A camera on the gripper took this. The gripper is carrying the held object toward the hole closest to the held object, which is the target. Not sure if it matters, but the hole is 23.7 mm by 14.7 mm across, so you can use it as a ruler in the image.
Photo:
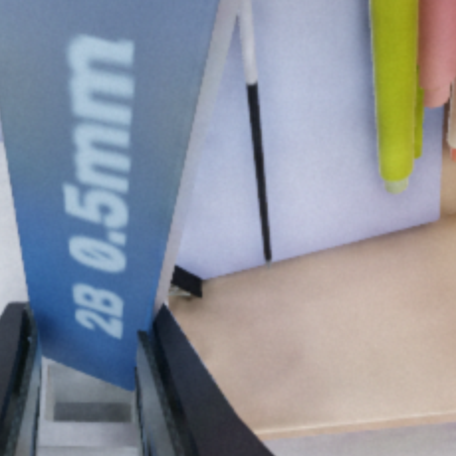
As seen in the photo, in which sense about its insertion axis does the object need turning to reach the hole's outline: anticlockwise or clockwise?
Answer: anticlockwise
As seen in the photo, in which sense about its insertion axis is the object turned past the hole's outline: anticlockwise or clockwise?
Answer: clockwise
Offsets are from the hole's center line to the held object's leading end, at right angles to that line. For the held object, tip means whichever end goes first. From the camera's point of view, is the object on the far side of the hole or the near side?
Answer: The far side
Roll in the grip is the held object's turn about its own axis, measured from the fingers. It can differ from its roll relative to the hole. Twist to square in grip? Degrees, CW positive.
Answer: -24°
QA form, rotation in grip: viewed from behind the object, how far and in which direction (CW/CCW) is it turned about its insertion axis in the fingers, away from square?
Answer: 24° CW
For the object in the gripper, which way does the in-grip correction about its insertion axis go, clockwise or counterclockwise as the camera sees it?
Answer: counterclockwise
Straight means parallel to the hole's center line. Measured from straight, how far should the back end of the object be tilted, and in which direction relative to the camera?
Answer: 6°, toward the camera
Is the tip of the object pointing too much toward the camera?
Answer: Yes
